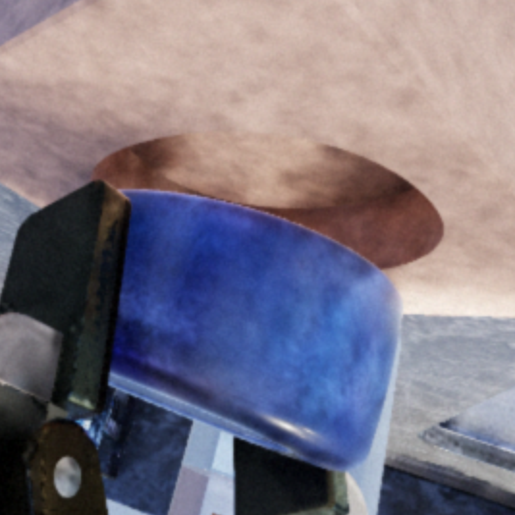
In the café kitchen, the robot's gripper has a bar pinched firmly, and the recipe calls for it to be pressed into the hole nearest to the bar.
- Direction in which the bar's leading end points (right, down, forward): [0.37, -0.86, 0.36]
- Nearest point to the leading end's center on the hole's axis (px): (231, 262)
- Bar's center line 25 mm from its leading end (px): (169, 377)
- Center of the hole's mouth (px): (244, 214)

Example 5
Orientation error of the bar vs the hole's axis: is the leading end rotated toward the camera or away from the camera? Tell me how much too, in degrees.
Toward, 5 degrees

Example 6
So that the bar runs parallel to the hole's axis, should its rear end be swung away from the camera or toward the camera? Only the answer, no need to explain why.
Toward

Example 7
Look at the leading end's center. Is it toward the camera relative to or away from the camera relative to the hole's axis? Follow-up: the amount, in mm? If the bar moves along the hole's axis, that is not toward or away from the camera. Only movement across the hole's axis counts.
Toward, 4.1 mm

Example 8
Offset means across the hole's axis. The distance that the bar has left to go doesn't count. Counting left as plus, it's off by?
3.8 mm

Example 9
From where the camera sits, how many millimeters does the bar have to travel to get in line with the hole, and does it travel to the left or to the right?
3.8 mm, to the right
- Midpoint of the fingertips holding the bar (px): (184, 257)
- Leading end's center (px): (214, 250)
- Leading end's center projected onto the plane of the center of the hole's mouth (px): (229, 201)
